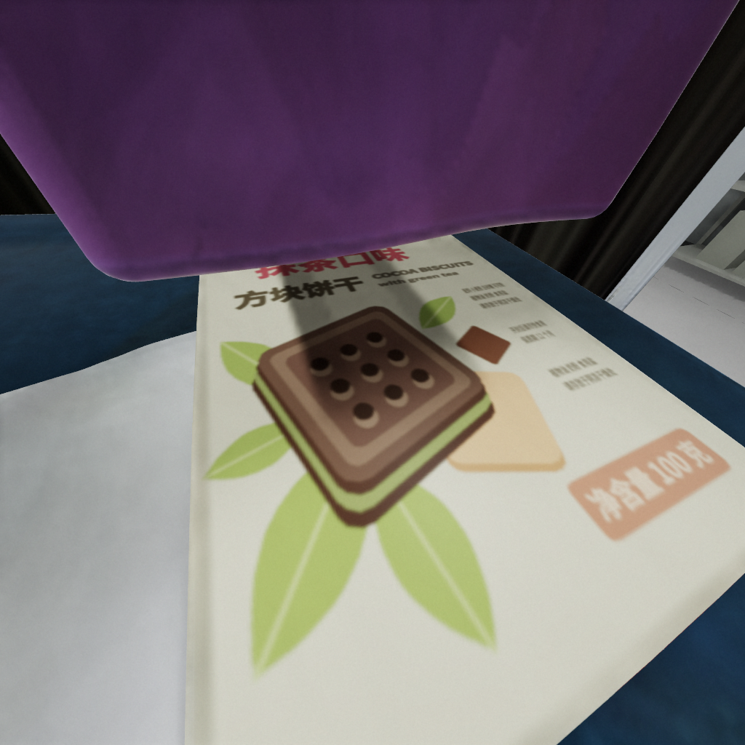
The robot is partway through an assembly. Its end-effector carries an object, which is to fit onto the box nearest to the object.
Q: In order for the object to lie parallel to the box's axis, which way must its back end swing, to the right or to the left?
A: Right

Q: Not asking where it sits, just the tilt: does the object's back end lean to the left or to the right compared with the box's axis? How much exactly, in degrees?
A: Left, 2 deg

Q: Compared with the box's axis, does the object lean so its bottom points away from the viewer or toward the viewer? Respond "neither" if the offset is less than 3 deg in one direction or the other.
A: neither

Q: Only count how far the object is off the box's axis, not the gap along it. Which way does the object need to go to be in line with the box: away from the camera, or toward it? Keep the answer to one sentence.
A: It needs to go toward the camera.

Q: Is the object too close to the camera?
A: No.

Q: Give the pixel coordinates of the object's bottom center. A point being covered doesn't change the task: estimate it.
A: (344, 176)

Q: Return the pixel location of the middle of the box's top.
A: (390, 307)

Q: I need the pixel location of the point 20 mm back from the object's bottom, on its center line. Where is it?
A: (340, 21)

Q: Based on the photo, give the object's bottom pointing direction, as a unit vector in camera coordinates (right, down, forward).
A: [-0.05, 0.68, 0.73]

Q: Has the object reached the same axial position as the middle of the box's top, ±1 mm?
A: No

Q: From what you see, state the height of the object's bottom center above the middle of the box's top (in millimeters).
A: 29.6 mm

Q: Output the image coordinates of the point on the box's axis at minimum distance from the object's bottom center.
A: (408, 185)

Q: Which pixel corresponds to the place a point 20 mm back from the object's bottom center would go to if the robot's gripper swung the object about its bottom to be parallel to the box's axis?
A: (344, 21)

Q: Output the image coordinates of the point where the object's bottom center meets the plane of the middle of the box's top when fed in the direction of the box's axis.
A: (344, 300)
